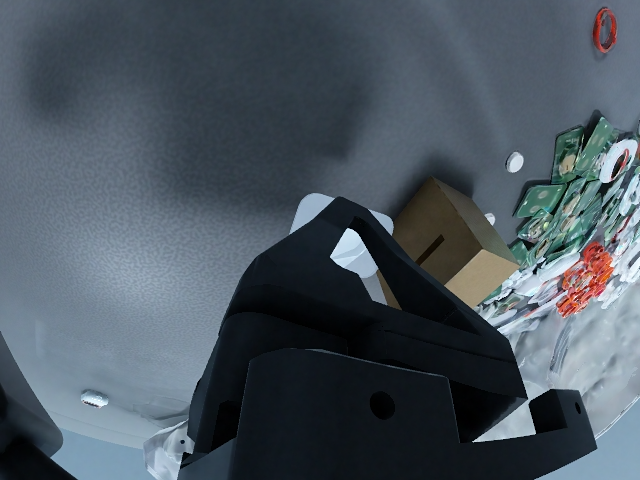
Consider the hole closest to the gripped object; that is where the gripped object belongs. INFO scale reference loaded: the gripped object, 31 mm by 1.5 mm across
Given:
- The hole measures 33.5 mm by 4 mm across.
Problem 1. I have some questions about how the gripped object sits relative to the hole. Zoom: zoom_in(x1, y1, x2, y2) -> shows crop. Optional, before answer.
zoom_in(270, 100, 530, 360)
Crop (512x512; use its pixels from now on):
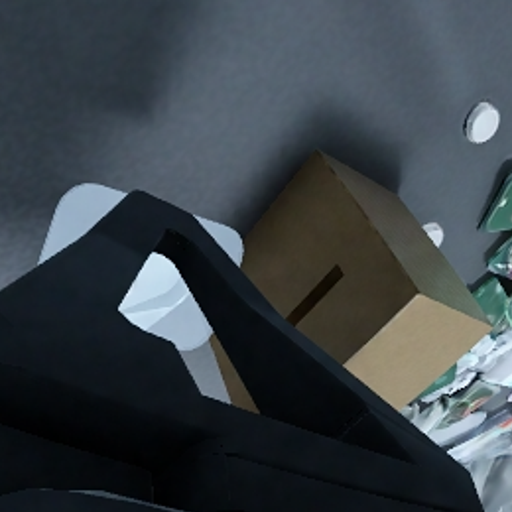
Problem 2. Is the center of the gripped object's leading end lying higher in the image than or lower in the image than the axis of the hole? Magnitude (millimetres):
0.1 mm higher
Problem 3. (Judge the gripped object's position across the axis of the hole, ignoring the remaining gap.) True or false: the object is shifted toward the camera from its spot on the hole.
False
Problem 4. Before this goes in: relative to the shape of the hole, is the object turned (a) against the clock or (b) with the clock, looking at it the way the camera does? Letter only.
a
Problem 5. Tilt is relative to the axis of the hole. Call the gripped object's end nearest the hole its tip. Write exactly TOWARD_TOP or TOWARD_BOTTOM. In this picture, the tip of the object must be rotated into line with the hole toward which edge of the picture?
TOWARD_BOTTOM
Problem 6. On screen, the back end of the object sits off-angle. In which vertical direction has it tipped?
Down
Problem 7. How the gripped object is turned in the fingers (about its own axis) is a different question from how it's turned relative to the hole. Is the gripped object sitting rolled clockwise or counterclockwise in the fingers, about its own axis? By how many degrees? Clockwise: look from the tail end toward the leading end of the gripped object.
26.5 degrees counterclockwise
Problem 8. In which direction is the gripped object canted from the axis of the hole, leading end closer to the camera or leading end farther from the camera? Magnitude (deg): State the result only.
0.4 degrees farther
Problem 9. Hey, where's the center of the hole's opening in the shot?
(296, 316)
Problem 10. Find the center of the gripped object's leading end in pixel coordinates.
(226, 294)
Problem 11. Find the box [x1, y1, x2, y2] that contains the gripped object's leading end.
[205, 244, 247, 343]
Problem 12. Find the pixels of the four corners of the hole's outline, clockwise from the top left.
(337, 263), (344, 275), (257, 363), (252, 351)
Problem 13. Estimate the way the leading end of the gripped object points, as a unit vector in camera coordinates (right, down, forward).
[0.88, 0.21, 0.43]
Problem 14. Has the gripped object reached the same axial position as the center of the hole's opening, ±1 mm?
No
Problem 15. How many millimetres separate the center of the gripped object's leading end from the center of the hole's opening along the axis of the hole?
16.9 mm
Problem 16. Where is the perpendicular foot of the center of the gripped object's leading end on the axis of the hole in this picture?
(246, 301)
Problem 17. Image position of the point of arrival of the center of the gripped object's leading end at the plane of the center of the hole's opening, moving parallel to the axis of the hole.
(275, 309)
